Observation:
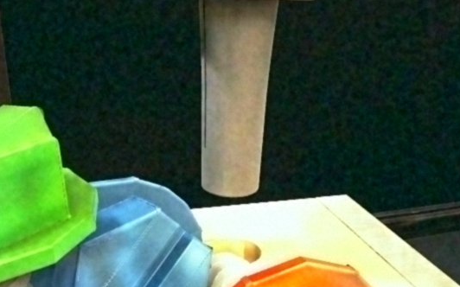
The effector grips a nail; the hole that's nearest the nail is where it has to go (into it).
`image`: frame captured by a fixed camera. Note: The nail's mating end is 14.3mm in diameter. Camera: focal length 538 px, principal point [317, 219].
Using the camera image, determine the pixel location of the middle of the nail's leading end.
[230, 186]
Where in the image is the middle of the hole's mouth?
[232, 251]
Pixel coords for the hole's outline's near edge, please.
[231, 266]
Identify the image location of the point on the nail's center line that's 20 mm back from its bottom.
[233, 107]
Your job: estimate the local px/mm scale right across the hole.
3.8
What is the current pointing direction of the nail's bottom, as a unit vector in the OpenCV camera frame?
[-0.11, 0.90, 0.42]
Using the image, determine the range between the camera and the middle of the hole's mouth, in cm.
14.6 cm
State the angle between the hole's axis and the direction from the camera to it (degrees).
60.8
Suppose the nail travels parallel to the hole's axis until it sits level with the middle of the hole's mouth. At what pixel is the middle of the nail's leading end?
[227, 254]
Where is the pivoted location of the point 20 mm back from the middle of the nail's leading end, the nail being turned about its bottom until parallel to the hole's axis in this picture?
[233, 107]
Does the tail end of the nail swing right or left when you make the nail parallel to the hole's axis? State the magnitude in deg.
0.0°
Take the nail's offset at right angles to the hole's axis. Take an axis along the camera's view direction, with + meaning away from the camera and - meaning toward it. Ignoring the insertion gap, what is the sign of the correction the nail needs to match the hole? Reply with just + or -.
+
